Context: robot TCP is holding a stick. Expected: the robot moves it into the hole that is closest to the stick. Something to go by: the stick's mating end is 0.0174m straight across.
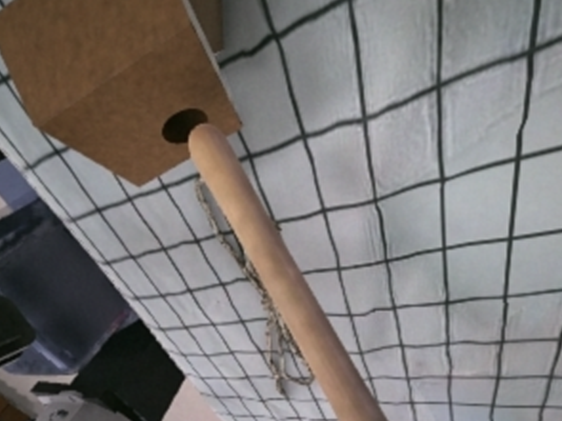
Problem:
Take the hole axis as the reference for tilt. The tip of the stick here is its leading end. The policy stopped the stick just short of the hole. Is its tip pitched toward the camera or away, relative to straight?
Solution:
Its tip is pitched away from the camera.
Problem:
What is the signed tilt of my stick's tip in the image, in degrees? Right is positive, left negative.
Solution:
-6°
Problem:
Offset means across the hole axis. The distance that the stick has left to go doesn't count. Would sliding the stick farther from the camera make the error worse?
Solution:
No
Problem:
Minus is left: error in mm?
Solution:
5.4 mm
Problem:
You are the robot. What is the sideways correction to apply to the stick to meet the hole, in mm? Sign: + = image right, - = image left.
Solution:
-5.4 mm
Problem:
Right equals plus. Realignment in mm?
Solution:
-5.4 mm
